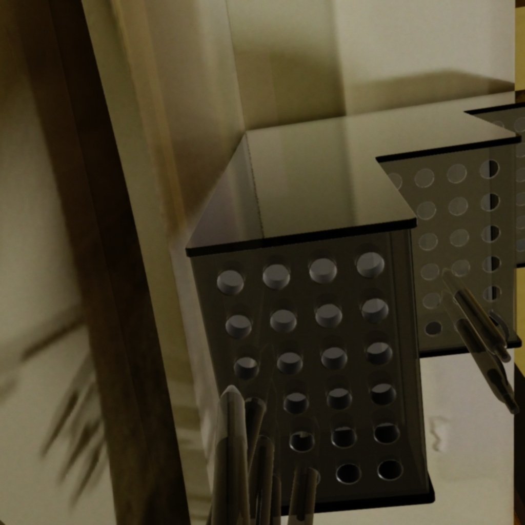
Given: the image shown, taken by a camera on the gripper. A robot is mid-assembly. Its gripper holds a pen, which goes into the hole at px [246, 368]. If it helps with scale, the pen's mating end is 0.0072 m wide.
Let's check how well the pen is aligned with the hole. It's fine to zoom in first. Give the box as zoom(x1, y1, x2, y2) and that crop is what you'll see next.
zoom(190, 340, 320, 470)
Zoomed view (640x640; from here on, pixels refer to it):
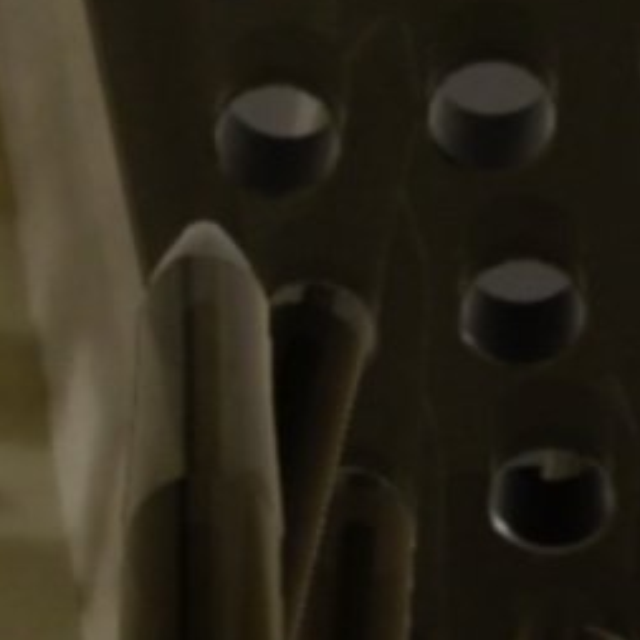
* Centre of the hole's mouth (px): x=276, y=141
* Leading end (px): x=204, y=237
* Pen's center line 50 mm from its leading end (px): x=202, y=511
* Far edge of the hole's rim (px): x=266, y=194
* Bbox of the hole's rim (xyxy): [215, 87, 338, 195]
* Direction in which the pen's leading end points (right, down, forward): [-0.05, -0.17, 0.98]
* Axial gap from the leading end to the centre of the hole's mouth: 8.1 mm
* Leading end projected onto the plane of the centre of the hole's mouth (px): x=214, y=188
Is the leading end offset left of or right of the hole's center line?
Left
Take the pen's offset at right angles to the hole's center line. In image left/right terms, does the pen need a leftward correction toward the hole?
No
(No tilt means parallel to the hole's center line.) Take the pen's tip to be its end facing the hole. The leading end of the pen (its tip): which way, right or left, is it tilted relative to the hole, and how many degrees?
Left, 4°
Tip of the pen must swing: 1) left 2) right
2
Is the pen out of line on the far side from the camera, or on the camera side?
On the far side from the camera, 5.9 mm.
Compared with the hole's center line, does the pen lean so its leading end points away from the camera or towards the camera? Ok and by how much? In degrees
Away, 12°
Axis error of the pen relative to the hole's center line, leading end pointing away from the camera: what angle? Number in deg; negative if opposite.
12
